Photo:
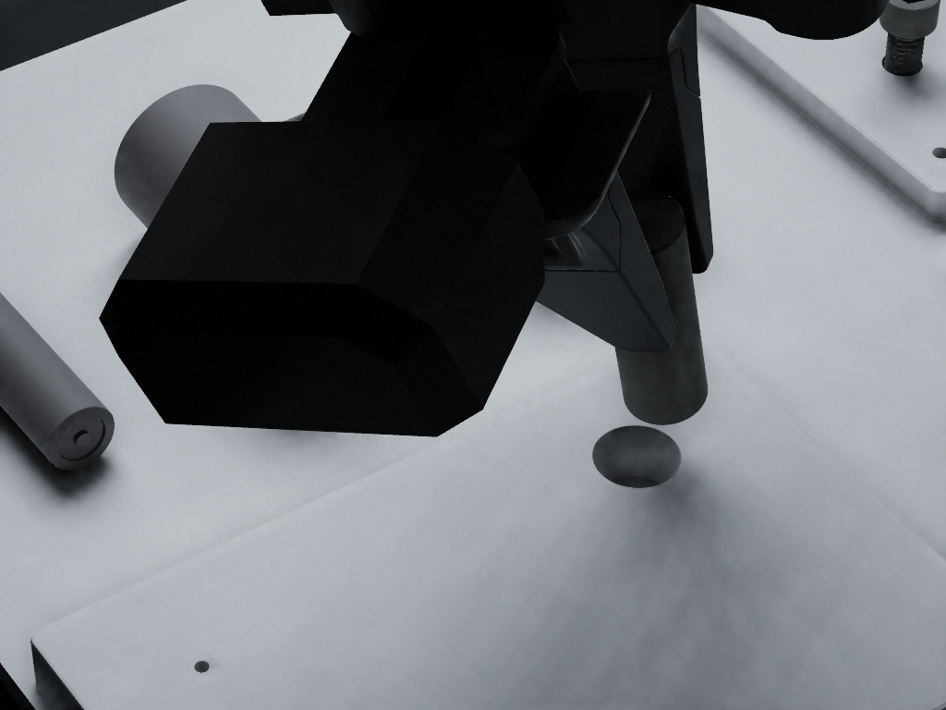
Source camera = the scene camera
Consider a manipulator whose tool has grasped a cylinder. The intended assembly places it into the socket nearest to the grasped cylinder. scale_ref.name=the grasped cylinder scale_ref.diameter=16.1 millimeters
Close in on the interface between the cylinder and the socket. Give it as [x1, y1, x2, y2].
[560, 300, 790, 530]
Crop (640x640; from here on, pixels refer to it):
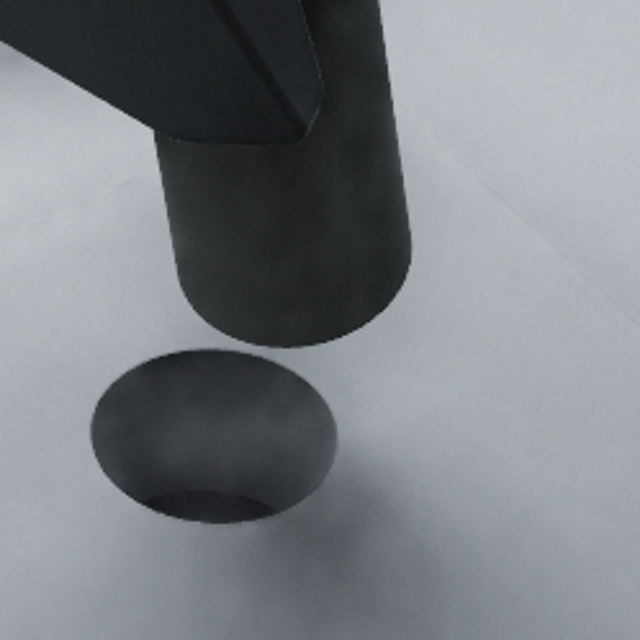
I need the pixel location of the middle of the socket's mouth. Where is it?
(214, 434)
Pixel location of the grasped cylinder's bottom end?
(294, 258)
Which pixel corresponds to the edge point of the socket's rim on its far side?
(220, 349)
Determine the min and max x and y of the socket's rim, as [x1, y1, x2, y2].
[91, 349, 336, 521]
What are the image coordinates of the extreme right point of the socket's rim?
(337, 442)
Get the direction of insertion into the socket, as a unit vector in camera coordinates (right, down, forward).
[-0.01, 0.74, 0.68]
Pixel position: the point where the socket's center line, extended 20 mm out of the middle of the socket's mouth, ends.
(227, 220)
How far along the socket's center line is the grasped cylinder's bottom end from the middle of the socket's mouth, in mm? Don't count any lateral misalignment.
12.2 mm
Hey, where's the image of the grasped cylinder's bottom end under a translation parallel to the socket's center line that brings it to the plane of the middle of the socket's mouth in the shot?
(285, 387)
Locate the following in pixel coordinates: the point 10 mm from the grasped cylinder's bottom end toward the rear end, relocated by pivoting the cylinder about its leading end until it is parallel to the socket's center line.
(302, 150)
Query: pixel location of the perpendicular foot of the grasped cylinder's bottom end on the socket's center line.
(222, 305)
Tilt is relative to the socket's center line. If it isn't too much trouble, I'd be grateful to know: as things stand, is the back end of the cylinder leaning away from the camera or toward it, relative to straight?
Toward
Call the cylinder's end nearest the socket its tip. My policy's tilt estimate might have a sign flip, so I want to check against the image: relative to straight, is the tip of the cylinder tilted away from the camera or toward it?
The tip is tilted away from the camera.
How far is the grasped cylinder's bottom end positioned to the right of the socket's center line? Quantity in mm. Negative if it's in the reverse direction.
+4.7
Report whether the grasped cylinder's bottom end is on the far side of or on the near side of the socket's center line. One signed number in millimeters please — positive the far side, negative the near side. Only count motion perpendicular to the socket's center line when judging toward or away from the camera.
+5.0
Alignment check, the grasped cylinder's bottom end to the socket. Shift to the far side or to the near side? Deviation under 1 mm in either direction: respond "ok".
near side
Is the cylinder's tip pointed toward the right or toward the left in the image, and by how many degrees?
Toward the right, 8°
